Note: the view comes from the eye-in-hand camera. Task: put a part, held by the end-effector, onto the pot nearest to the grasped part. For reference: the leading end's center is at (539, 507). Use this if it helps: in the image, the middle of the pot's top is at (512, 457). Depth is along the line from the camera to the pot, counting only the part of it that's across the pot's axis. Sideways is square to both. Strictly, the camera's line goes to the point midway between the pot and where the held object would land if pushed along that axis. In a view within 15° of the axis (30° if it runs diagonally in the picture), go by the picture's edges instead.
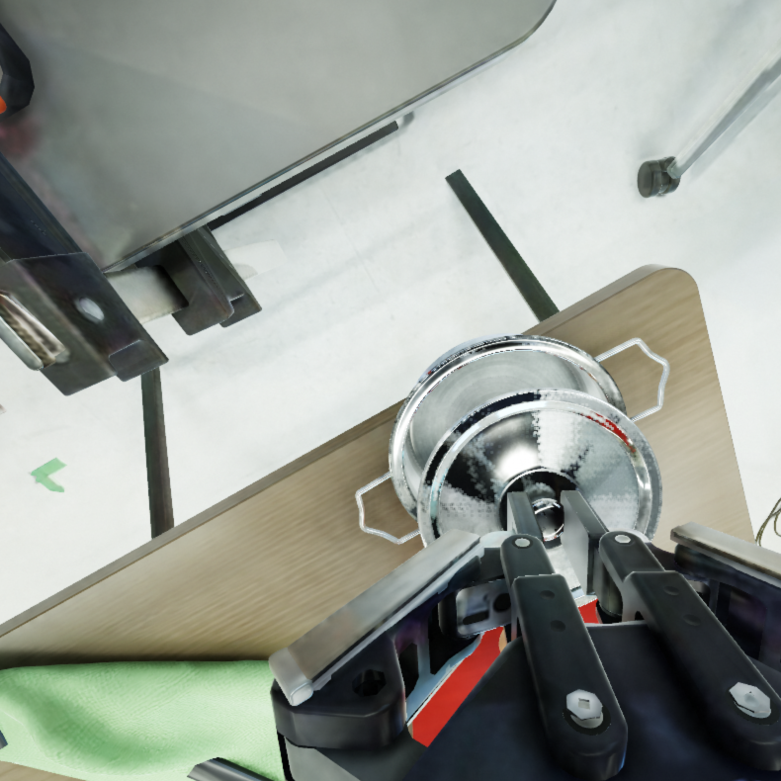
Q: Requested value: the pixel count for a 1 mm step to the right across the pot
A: 2.4
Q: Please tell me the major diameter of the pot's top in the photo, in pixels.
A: 248 px
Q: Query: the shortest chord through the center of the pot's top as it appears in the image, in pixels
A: 208 px
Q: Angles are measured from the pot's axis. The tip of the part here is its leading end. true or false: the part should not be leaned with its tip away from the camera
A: true
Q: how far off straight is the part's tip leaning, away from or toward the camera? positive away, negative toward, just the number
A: +13.8°
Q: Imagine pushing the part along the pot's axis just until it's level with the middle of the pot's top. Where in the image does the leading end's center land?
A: (529, 486)
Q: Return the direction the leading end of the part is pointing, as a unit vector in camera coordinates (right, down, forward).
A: [-0.04, -0.27, 0.96]
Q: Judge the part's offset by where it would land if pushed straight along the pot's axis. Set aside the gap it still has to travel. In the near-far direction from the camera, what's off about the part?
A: It's too far from the camera.
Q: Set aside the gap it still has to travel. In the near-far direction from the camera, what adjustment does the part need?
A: Move it nearer the camera.
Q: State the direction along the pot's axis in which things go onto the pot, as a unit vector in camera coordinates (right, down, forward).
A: [-0.15, -0.46, 0.87]
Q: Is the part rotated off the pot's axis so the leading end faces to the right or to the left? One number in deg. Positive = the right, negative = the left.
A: 0.8
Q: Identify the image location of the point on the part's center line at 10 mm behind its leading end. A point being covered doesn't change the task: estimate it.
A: (544, 518)
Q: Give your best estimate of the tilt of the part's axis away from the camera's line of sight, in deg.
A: 27.0°
